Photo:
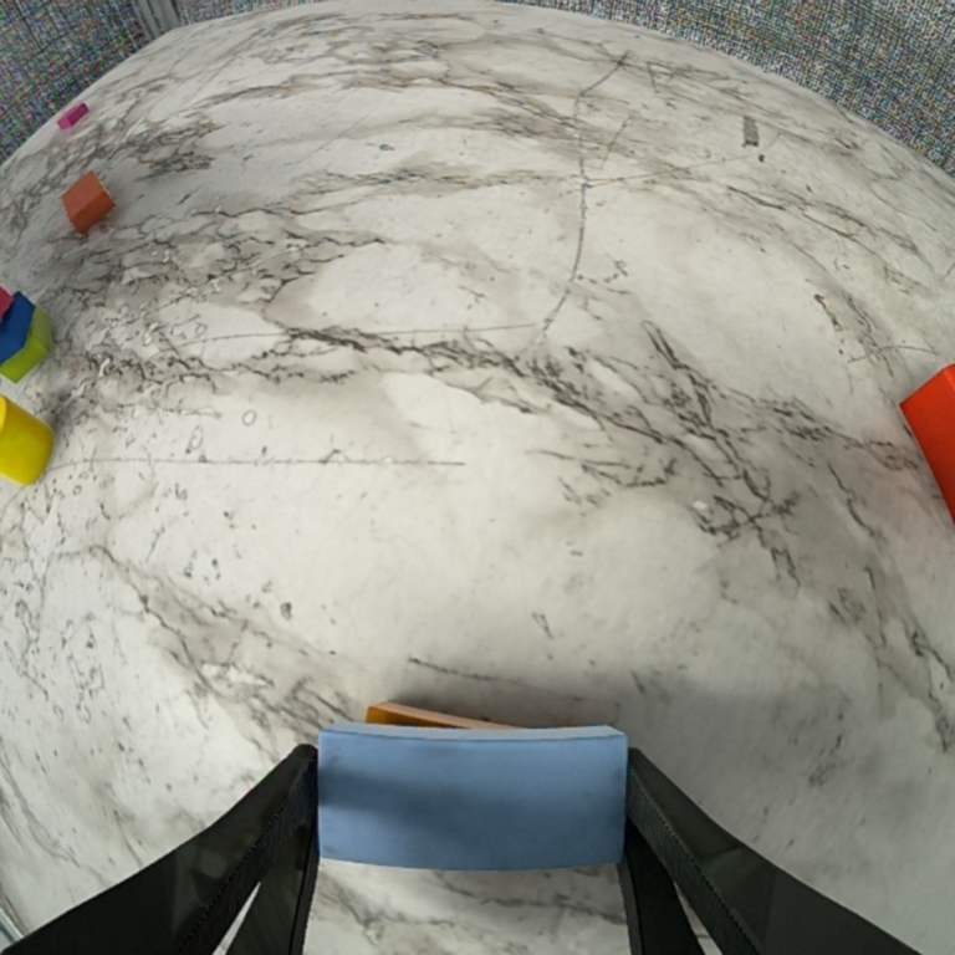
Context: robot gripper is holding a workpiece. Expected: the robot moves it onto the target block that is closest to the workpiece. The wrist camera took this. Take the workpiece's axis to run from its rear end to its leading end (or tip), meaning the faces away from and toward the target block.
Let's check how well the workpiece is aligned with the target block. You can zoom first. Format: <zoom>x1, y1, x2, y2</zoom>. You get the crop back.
<zoom>220, 485, 690, 955</zoom>
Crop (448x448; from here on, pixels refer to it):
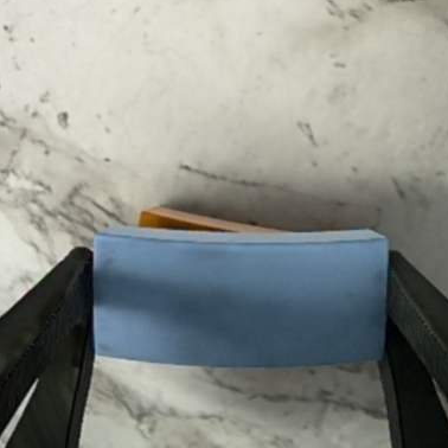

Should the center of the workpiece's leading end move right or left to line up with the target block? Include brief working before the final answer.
Leading end at (240, 290), target block at (243, 287)
Gap along the axis ≈ 7.8 mm
Pushed straight on, it lands at (242, 281)
Its miss has a component of 2.6 px left
Scale that way ≈ 4.1 px/mm
Offset = 2.6 / 4.1 = 0.6 mm
Final answer: Right

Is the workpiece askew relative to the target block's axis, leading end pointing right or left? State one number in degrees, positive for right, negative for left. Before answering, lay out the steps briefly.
Leading end at (240, 290)
10 mm back along its center line: (240, 302)
If it were straight, that would be at (237, 303)
The difference has a component of 3.1 px right
At about 4.83 px/mm, that's 3.1 / 4.83 = 0.6 mm
Its rear end leans asin(0.6 / 10) = 3° that way, so its leading end points left
Final answer: -3

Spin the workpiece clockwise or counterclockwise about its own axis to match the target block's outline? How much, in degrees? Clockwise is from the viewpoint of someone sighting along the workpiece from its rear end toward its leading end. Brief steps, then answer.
Across its leading end, its midline runs from (110, 280) to (369, 285)
Matched to the target block, that would run from (112, 262) to (367, 303)
So it's rolled about 9° counterclockwise
Final answer: 9° clockwise

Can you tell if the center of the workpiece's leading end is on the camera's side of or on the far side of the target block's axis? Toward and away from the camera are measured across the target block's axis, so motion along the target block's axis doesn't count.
Camera's side

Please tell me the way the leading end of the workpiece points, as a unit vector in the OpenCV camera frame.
[-0.01, 0.35, 0.94]

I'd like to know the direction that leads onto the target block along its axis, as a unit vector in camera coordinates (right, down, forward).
[0.05, 0.34, 0.94]

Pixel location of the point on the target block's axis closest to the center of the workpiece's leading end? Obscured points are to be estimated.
(241, 296)
